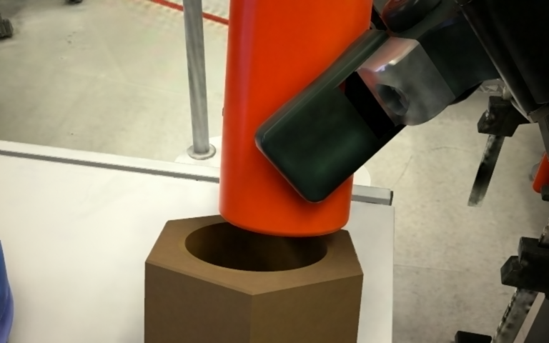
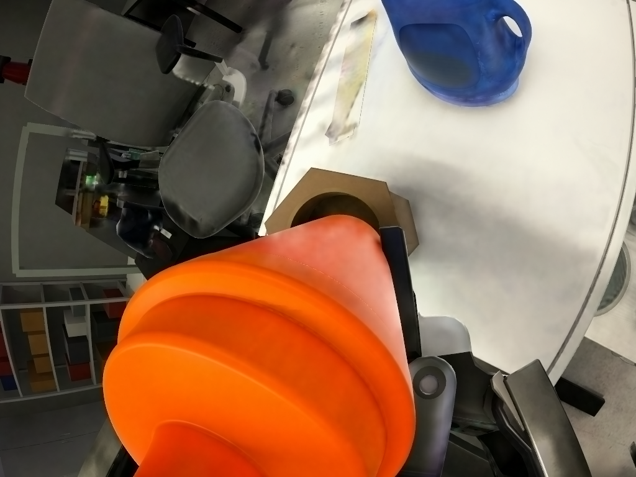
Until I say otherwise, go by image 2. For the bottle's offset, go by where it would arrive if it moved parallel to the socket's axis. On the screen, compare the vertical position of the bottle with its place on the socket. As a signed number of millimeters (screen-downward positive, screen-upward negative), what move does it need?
-7.4 mm

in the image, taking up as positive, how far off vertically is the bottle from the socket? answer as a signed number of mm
-7.4 mm

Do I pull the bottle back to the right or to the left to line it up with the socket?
left

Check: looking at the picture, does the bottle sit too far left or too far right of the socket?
Too far right
